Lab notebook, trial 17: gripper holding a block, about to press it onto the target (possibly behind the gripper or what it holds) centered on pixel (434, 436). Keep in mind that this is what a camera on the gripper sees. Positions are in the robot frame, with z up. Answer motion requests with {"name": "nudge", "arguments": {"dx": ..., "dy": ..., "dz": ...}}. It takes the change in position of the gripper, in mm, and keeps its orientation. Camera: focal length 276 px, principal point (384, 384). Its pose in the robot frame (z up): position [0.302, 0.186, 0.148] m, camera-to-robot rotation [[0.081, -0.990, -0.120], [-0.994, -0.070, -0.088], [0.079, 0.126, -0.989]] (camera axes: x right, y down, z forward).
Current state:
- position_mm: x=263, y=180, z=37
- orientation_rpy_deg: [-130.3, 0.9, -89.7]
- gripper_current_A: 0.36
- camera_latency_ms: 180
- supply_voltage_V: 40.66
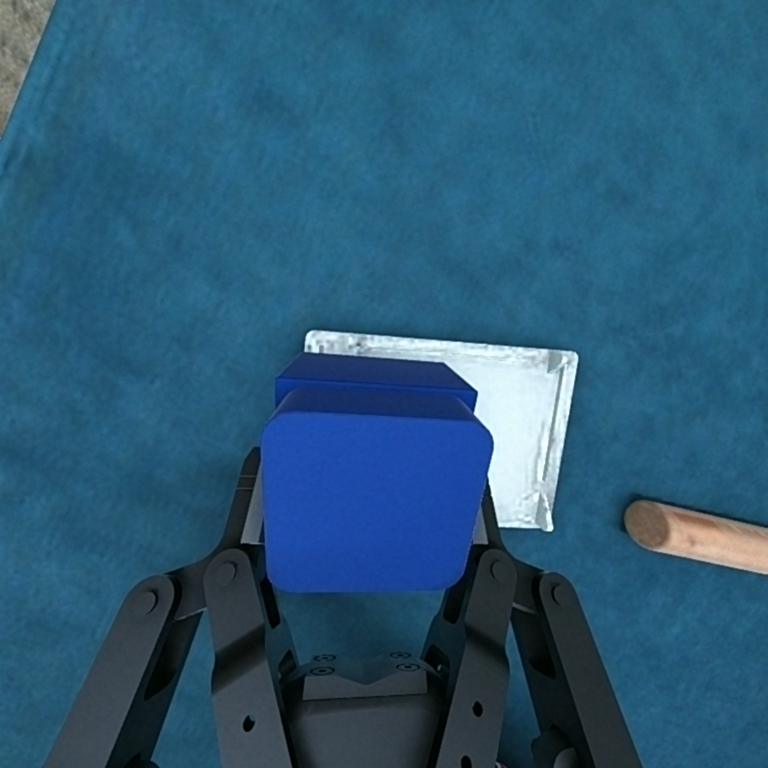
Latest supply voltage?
40.66 V
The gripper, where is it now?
x=263, y=180, z=37
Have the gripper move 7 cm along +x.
{"name": "nudge", "arguments": {"dx": 70, "dy": 0, "dz": 0}}
